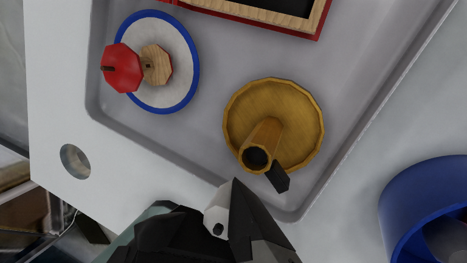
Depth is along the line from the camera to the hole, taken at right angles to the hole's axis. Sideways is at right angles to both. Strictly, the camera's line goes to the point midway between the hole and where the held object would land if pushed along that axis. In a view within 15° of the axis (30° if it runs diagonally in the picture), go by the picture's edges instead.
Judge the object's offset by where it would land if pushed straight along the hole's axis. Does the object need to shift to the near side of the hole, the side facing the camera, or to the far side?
far
